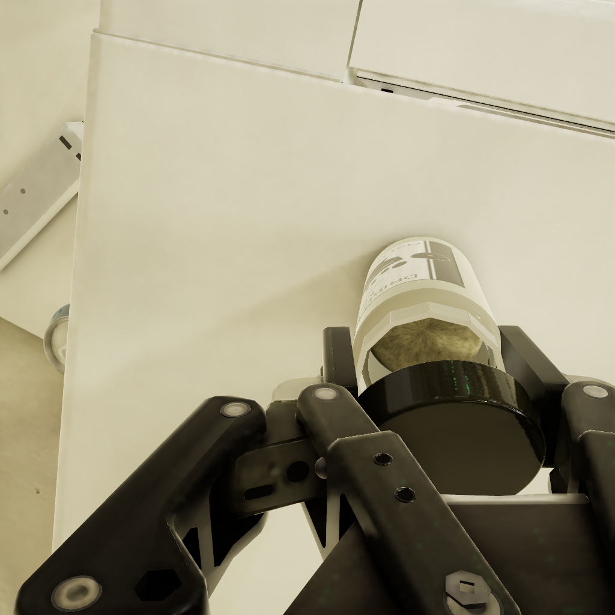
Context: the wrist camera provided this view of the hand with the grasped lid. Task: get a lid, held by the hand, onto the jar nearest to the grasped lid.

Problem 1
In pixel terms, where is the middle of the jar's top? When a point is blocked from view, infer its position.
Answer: x=429, y=384

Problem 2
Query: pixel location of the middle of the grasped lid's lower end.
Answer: x=437, y=425

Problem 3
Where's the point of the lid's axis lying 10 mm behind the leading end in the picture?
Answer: x=444, y=459

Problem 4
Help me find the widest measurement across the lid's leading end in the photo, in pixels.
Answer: 188 px

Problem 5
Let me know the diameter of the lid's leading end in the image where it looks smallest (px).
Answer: 118 px

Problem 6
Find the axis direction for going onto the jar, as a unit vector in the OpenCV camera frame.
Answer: [0.14, -0.31, 0.94]

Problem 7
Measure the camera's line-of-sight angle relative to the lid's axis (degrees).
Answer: 52 degrees

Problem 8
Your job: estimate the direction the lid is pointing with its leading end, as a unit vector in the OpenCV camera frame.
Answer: [0.00, -0.64, 0.77]

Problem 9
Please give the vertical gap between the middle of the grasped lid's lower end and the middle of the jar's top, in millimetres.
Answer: 11 mm

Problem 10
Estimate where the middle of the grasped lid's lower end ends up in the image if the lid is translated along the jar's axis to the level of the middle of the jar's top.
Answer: x=435, y=404

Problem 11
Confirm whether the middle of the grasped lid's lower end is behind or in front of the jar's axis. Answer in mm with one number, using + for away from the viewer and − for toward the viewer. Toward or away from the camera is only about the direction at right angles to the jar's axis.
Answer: 6

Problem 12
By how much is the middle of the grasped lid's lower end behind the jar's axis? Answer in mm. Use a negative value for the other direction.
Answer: 6

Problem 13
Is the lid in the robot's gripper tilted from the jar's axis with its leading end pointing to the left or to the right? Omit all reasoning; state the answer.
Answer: left

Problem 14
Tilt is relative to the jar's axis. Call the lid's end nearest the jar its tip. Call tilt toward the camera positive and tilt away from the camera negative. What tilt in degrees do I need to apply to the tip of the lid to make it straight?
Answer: -23°
